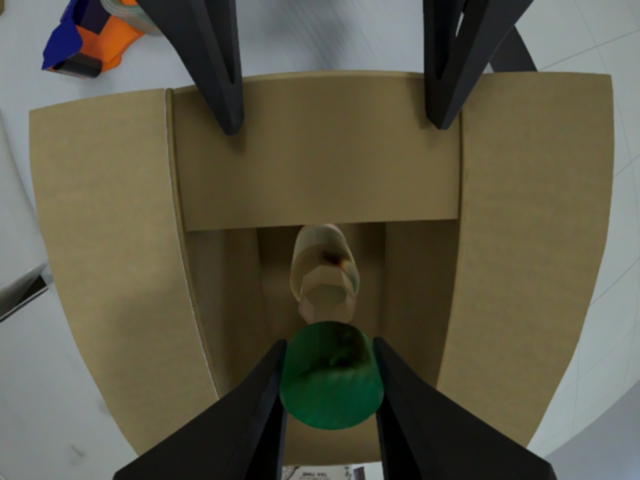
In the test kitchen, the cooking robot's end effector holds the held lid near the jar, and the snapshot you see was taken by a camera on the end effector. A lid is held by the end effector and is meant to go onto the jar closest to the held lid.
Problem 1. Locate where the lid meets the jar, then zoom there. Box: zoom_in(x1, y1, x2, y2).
zoom_in(200, 250, 420, 470)
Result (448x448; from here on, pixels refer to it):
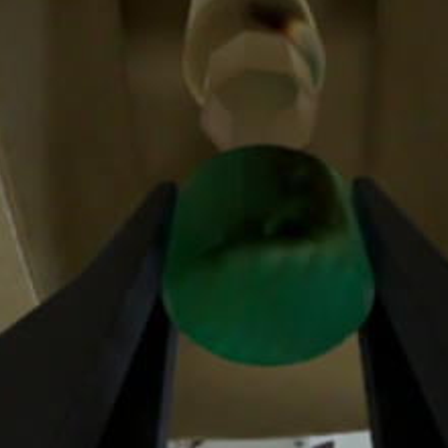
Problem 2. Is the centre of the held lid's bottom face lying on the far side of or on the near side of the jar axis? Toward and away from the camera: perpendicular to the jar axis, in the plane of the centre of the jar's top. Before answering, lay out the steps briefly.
Leading end at (264, 219), jar at (259, 115)
Gap along the axis ≈ 33.0 mm
Pushed straight on, it lands at (258, 128)
Its miss has a component of 12.5 px to the far side
Scale that way ≈ 3.88 px/mm
Offset = 12.5 / 3.88 = 3.2 mm
So: Far side
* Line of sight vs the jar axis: 29°
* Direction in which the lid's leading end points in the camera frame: [0.02, -0.23, 0.97]
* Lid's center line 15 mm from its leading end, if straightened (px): (267, 277)
